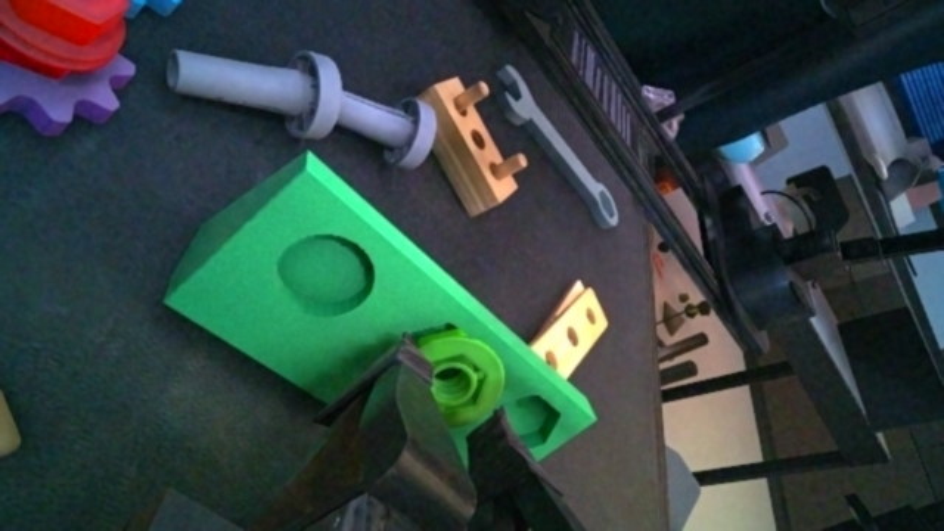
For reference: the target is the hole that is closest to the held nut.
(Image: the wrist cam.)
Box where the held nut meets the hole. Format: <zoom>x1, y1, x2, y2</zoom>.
<zoom>350, 270, 570, 490</zoom>
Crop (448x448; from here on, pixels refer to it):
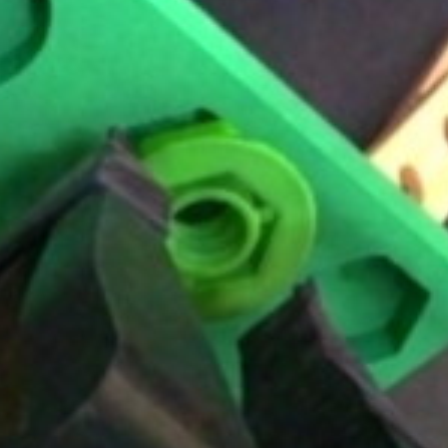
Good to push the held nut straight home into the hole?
Not yet. Swing the held nut's tail end 8° away from the viewer, pivoting on its leading end. Move the held nut 3 mm to the left. Then push it straight in.
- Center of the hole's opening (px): [173, 185]
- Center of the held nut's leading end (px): [195, 190]
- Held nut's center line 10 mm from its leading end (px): [204, 226]
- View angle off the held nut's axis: 34°
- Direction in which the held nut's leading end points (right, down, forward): [-0.17, -0.40, 0.90]
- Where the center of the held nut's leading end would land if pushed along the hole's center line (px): [194, 182]
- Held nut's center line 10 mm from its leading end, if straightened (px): [205, 232]
